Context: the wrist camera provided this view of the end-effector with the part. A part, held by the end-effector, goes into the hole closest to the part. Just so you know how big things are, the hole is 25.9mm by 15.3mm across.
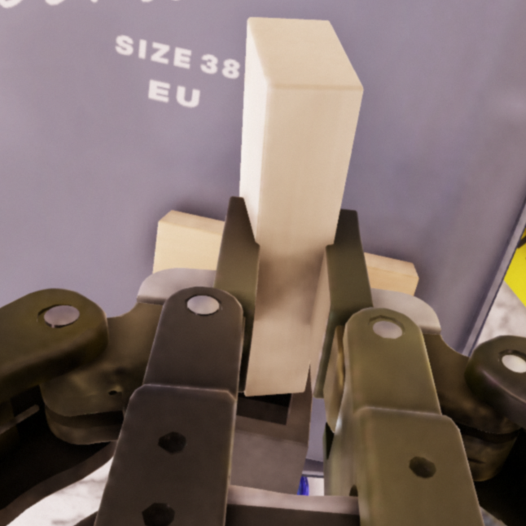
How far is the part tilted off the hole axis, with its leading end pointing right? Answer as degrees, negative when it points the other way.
3.0

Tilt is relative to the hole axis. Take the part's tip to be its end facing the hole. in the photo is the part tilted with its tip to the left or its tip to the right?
right

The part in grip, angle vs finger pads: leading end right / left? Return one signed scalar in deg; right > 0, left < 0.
0.7

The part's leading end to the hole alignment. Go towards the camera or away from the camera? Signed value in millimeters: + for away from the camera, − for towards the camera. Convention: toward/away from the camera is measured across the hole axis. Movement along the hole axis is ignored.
-6

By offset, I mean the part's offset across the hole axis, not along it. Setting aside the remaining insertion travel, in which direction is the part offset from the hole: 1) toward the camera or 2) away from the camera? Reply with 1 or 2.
2

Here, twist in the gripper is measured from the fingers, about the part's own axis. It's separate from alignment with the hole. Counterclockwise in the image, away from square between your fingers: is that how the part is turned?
Yes

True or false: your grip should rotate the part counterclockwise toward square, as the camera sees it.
False

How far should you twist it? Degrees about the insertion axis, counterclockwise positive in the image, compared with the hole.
-17.4

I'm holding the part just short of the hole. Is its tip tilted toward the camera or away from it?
Away from the camera.

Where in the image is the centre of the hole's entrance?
[262, 392]

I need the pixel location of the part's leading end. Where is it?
[267, 355]

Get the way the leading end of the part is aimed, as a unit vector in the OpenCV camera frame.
[-0.10, 0.66, 0.75]

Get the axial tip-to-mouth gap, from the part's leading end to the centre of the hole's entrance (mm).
7 mm

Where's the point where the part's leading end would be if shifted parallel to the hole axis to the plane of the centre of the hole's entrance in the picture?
[262, 380]

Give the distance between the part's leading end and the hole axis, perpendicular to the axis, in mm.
6 mm

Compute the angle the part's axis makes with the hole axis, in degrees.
23.5°
